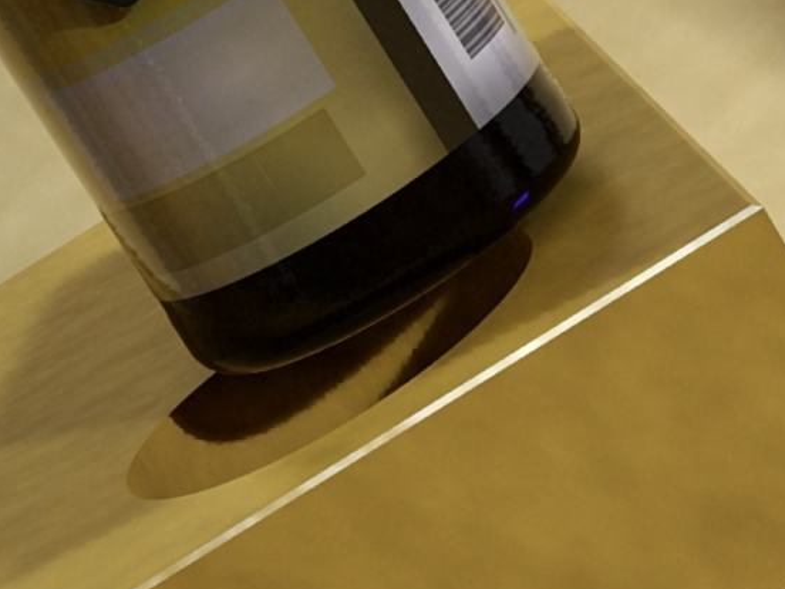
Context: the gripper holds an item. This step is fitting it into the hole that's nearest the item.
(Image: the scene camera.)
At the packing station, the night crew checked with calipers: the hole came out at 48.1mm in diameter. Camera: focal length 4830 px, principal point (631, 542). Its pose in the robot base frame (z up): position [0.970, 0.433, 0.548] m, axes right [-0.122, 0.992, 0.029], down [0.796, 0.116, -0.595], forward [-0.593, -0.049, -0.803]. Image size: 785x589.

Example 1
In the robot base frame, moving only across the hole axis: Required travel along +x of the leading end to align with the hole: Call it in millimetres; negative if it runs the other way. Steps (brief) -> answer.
Move right ≈ -11.9 mm, along [-0.54, 0.78, 0.32]
Move farther from the camera ≈ -16.1 mm, along [-0.74, -0.26, -0.62]
x: -11.9 × -0.54 + -16.1 × -0.74 = 18.3 mm
Answer: 18.3
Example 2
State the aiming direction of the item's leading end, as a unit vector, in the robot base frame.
[0.42, 0.59, -0.69]
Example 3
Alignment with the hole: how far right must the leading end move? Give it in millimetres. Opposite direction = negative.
-11.9
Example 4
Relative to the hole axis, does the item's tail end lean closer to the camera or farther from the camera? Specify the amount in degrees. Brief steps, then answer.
If it were straight, the item would be seen about 76° from end-on
It's seen about 78° from end-on
Its tail end leans 78 - 76 = 2° farther from the camera, so its leading end points closer to the camera
Answer: Farther, 2°
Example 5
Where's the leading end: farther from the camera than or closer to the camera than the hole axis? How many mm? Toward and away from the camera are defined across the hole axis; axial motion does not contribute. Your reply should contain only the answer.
Farther, 16.1 mm
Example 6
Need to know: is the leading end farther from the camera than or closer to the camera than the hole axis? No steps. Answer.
Farther
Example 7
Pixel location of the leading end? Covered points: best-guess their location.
(401, 260)
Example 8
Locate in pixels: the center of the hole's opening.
(328, 361)
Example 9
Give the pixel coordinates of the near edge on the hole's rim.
(358, 415)
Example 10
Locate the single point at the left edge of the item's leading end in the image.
(217, 377)
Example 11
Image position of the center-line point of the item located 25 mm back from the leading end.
(273, 59)
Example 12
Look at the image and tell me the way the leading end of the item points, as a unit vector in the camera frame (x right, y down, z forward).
[0.51, 0.81, 0.28]
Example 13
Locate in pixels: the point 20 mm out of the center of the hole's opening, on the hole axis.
(224, 197)
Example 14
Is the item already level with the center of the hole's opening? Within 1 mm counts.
Yes
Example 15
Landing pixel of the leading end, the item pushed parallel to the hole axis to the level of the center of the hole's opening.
(405, 267)
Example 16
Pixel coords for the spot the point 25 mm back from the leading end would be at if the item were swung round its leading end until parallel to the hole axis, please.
(276, 59)
